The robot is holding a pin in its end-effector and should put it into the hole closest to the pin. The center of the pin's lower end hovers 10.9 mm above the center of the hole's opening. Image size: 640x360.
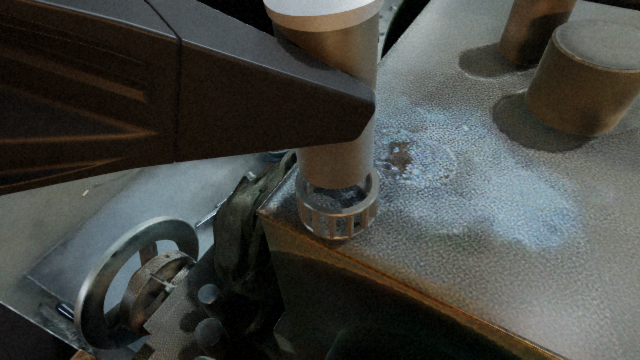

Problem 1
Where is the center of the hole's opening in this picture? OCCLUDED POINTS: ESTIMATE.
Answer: (337, 180)
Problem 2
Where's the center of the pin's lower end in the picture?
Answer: (335, 161)
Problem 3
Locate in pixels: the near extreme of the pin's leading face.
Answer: (335, 190)
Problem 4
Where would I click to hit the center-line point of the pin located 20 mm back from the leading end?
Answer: (331, 101)
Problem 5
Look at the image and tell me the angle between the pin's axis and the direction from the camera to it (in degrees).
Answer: 42
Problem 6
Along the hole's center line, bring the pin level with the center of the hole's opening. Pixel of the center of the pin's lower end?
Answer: (335, 187)
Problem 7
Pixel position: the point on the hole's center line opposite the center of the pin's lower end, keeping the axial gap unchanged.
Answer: (337, 154)
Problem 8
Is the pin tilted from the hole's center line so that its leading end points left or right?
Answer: Right
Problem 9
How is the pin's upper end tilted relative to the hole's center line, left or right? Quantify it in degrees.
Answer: 2 degrees left
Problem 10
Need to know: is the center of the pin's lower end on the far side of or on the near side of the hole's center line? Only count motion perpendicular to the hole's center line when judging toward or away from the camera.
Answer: Near side
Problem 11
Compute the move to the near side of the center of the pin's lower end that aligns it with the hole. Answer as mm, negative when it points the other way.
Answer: -2.5
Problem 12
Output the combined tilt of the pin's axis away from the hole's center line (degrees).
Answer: 3
